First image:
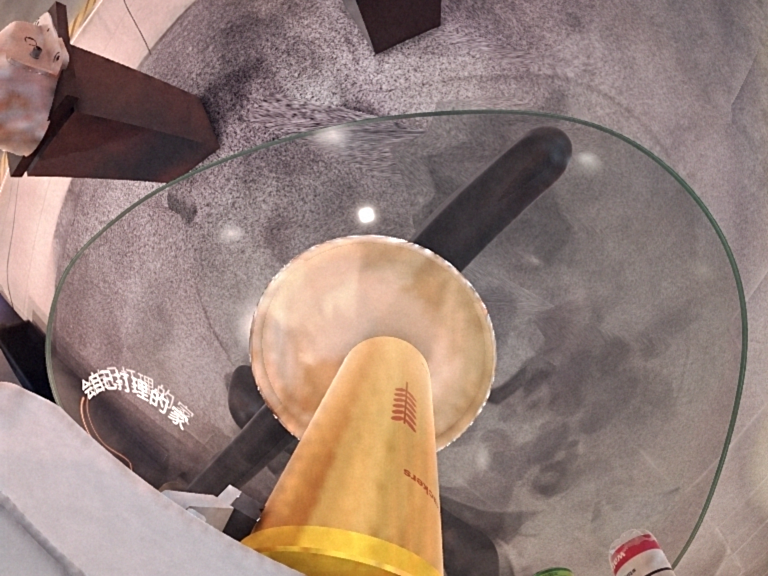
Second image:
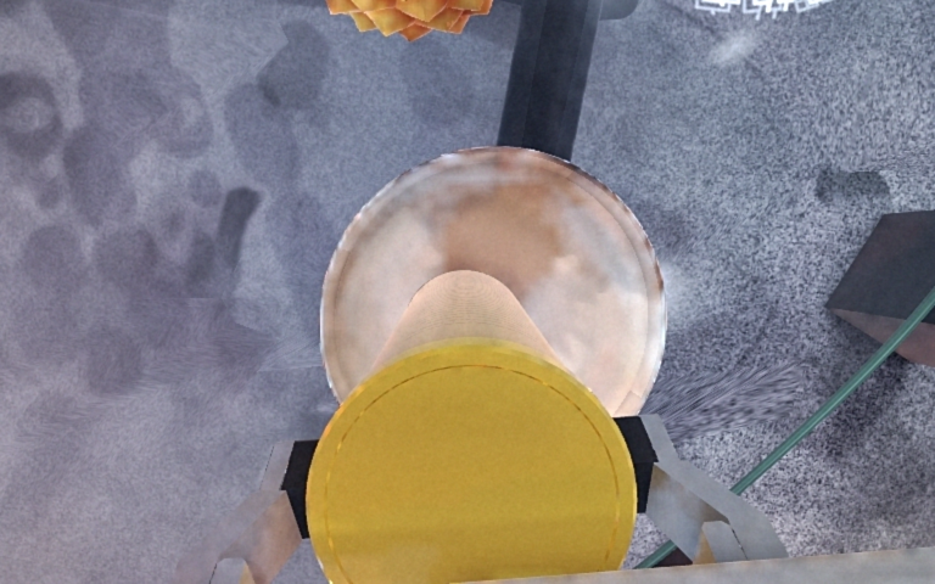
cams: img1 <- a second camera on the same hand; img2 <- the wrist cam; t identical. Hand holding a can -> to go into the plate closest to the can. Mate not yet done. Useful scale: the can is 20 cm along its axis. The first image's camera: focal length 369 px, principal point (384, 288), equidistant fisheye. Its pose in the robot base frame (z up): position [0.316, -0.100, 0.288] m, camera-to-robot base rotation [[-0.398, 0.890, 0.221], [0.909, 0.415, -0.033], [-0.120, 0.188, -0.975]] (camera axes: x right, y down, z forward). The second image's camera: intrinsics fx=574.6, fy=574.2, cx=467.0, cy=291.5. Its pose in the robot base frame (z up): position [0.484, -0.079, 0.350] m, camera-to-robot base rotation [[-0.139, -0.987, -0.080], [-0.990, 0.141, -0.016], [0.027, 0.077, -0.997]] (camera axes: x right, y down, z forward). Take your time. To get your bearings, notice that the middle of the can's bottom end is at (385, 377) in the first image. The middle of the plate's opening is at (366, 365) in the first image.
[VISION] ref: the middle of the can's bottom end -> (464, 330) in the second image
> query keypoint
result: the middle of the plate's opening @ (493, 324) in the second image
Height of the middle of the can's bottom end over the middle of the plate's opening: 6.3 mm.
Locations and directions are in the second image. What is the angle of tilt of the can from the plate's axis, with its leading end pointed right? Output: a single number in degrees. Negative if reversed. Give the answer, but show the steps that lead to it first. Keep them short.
Leading end at (464, 330)
50 mm back along its center line: (465, 350)
If it were straight, that would be at (466, 345)
The difference has a component of 1.4 px left
At about 2.12 px/mm, that's 1.4 / 2.12 = 0.7 mm
Its tail end leans asin(0.7 / 50) = 1° that way, so its leading end points right
Answer: 1
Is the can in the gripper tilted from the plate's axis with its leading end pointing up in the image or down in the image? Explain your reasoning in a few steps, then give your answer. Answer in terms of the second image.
Leading end at (464, 330)
50 mm back along its center line: (465, 350)
If it were straight, that would be at (466, 345)
The difference has a component of 5.0 px down in the image
At about 2.1 px/mm, that's 5.0 / 2.1 = 2.4 mm
Its tail end leans asin(2.4 / 50) = 3° that way, so its leading end points up in the image
Answer: Up
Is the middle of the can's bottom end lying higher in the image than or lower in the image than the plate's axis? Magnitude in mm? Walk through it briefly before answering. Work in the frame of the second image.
Leading end at (464, 330), plate at (493, 324)
Gap along the axis ≈ 6.3 mm
Pushed straight in, it lands at (464, 328)
Its miss has a component of 4.2 px down in the image
Scale that way ≈ 1.74 px/mm
Offset = 4.2 / 1.74 = 2.4 mm
Answer: 2.4 mm lower
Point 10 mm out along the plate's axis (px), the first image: (364, 370)
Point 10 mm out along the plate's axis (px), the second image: (494, 326)
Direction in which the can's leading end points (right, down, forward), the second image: [-0.01, -0.12, 0.99]
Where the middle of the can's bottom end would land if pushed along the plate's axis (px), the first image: (386, 374)
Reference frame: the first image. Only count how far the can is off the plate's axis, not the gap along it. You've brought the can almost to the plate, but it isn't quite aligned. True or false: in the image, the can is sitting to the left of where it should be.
False
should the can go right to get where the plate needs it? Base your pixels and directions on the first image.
no
